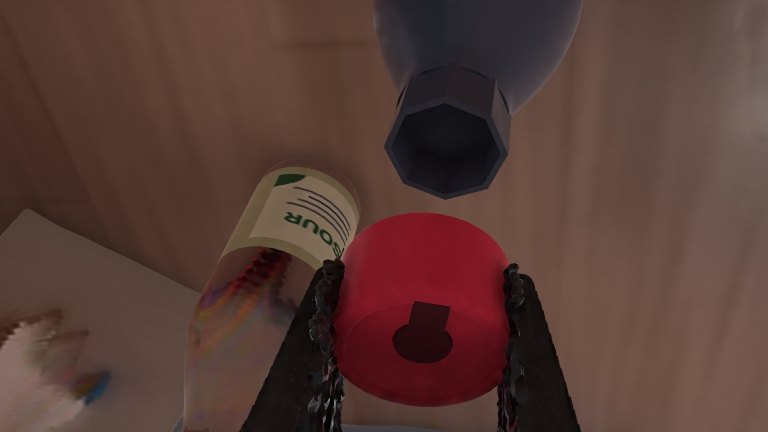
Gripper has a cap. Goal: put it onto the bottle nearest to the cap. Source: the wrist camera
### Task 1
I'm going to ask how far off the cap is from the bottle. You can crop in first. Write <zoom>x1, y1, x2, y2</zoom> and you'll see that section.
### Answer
<zoom>170, 0, 580, 410</zoom>
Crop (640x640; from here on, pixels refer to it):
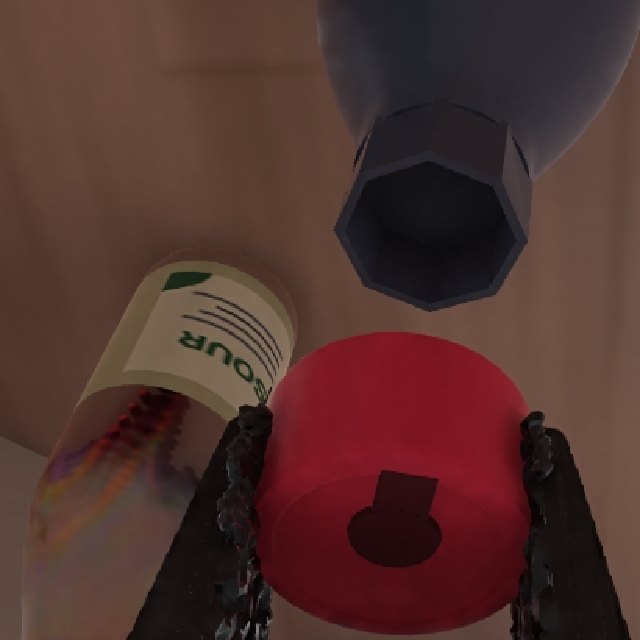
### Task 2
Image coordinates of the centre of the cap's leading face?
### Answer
[398, 429]
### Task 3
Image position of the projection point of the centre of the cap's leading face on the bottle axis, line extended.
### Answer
[398, 385]
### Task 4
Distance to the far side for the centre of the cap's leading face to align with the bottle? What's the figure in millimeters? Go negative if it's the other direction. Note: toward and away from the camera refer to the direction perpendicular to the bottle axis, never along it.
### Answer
-7
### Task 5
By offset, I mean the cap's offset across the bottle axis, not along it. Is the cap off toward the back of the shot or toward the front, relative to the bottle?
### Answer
Toward the back
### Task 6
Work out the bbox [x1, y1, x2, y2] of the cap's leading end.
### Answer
[268, 329, 531, 514]
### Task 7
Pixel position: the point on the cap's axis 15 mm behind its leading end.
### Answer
[391, 526]
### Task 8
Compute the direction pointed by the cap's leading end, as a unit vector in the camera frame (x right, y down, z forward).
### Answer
[0.10, -0.66, 0.75]
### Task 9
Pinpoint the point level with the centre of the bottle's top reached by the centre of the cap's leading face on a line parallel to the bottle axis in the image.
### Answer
[428, 278]
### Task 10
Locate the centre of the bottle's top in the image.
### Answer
[429, 236]
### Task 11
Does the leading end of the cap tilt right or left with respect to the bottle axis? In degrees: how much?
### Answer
left, 5°
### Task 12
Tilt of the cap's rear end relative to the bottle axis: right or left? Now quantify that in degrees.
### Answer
right, 5°
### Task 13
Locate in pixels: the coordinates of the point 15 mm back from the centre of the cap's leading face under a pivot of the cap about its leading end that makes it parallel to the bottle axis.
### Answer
[380, 523]
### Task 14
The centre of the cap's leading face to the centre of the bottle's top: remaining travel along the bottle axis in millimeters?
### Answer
31 mm
